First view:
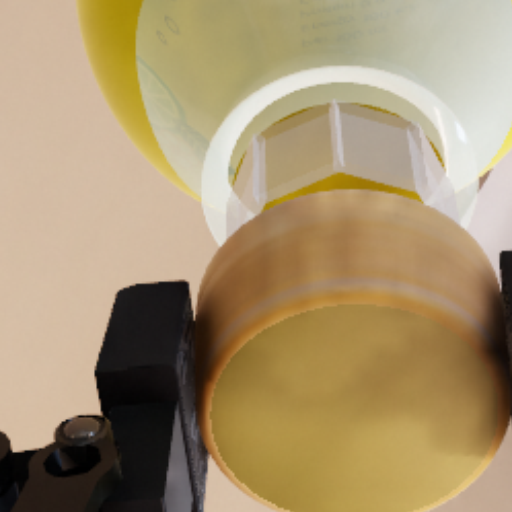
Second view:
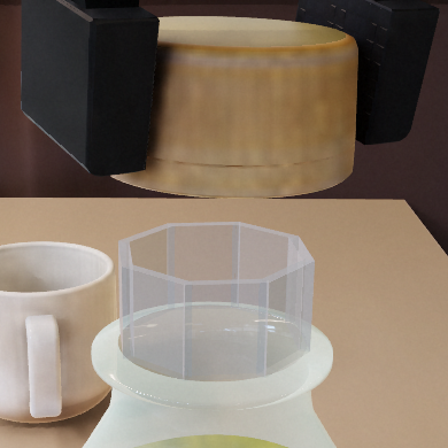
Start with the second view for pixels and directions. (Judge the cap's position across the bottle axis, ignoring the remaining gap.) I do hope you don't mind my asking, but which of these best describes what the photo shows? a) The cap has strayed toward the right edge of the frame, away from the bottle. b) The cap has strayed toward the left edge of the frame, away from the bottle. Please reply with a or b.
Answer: a

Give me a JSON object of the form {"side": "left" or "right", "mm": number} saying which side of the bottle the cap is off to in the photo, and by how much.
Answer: {"side": "right", "mm": 1.0}

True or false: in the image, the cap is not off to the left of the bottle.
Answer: True

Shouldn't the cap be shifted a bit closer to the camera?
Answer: No

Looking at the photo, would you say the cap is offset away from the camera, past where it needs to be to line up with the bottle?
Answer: No
